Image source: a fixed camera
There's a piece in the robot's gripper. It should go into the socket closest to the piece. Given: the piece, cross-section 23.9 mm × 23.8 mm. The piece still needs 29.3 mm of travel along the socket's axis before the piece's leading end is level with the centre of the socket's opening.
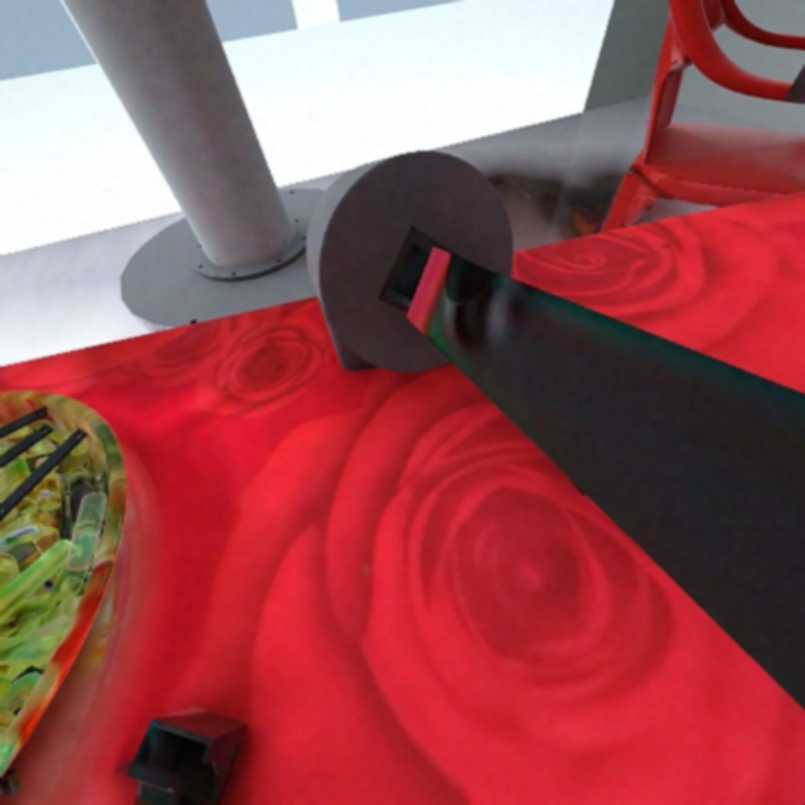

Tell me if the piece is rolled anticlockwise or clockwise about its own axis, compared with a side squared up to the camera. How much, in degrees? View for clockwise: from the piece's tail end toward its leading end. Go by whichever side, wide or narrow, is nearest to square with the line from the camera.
10° anticlockwise
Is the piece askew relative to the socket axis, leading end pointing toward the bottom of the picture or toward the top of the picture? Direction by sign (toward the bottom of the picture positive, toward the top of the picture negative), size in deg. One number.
-1
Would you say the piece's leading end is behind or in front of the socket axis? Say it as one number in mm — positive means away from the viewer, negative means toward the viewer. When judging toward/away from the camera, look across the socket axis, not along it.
-3.5
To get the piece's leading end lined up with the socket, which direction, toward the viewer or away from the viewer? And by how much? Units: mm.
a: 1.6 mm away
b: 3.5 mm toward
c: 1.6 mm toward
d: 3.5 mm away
d
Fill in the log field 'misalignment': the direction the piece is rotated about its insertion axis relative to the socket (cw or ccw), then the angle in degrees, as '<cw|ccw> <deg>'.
ccw 7
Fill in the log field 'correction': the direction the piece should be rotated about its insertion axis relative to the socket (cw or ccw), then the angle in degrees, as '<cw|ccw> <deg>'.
cw 7
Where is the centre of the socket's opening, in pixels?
x=424, y=280
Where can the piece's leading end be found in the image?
x=448, y=294
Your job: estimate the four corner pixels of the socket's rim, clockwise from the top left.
x=414, y=236, x=461, y=265, x=432, y=318, x=386, y=295
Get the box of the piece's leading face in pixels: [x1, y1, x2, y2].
[406, 246, 489, 333]
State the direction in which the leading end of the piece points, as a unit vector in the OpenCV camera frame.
[-0.32, -0.53, 0.78]
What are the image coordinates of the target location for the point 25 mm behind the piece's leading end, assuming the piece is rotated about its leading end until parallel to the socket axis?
x=485, y=316
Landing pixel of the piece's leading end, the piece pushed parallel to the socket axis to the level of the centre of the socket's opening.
x=417, y=276
